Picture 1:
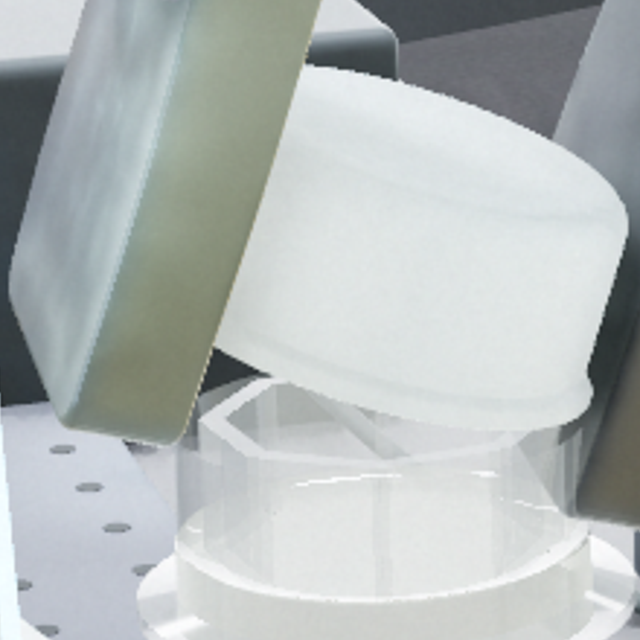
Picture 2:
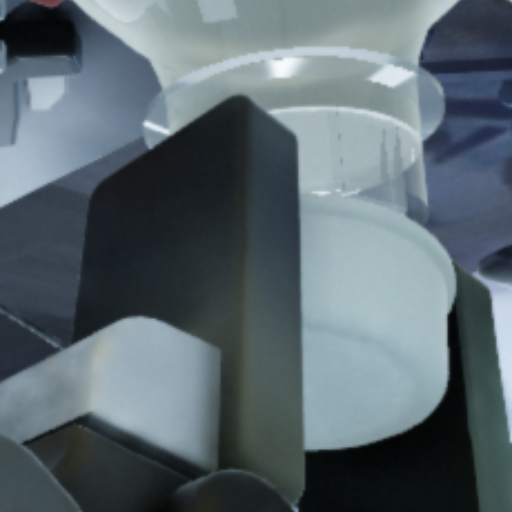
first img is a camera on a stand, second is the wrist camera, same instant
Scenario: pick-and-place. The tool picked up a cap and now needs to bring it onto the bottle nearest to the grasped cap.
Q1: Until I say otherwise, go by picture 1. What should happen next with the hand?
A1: Tilt the cap's tail end 19 deg to the left and 3 deg further from the camera, pivoting on its leading end. Then slide it straight on.
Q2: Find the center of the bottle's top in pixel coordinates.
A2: x=379, y=412
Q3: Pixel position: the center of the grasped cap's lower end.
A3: x=363, y=328
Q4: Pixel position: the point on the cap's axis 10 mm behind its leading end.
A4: x=412, y=176
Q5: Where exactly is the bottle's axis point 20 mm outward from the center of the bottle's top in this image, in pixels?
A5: x=367, y=92
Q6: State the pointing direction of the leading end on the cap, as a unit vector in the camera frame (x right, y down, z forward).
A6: [-0.30, 0.92, 0.27]
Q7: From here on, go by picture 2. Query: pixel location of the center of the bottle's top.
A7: x=300, y=230
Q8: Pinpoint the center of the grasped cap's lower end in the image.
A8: x=305, y=283
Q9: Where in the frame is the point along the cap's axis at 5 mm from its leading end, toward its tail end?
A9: x=303, y=326
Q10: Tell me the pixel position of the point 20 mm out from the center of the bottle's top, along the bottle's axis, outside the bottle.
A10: x=316, y=430
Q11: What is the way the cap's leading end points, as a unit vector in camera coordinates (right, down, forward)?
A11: [0.08, -0.82, 0.56]
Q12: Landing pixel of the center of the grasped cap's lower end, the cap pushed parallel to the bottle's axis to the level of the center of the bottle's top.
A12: x=301, y=232
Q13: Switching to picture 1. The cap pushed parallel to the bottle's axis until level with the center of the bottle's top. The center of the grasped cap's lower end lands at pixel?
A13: x=367, y=411
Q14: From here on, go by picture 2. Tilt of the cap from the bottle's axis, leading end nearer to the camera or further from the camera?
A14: further
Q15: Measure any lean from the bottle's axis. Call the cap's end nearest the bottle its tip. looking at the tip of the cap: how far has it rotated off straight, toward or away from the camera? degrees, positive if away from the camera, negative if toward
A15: +19°
